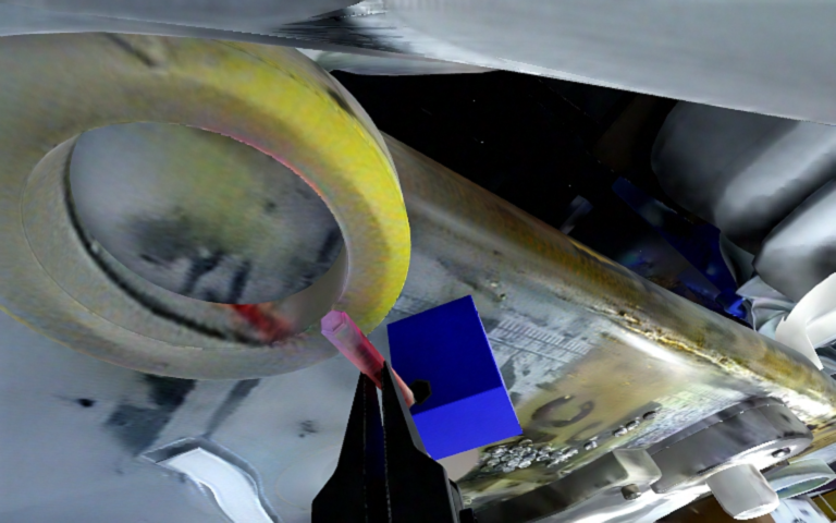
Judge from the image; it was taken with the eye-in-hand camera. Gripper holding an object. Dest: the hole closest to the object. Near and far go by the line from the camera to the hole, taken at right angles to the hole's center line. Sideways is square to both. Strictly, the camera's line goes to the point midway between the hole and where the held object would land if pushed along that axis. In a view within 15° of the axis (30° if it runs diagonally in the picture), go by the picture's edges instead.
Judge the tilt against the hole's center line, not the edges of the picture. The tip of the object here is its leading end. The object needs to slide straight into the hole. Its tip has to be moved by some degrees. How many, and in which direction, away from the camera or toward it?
10.1 degrees, toward the camera.
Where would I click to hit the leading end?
[406, 400]
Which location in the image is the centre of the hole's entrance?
[418, 391]
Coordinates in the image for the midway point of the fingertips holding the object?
[376, 360]
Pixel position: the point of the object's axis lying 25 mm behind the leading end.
[384, 376]
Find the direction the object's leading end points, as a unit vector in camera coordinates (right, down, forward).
[0.25, 0.58, 0.77]
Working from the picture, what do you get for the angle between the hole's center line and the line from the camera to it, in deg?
32.7
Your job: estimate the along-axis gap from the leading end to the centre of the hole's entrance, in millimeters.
2
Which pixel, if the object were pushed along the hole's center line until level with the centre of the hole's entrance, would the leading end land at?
[408, 403]
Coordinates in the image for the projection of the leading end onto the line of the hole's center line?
[416, 389]
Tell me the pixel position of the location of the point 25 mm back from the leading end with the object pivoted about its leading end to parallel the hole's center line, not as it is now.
[377, 366]
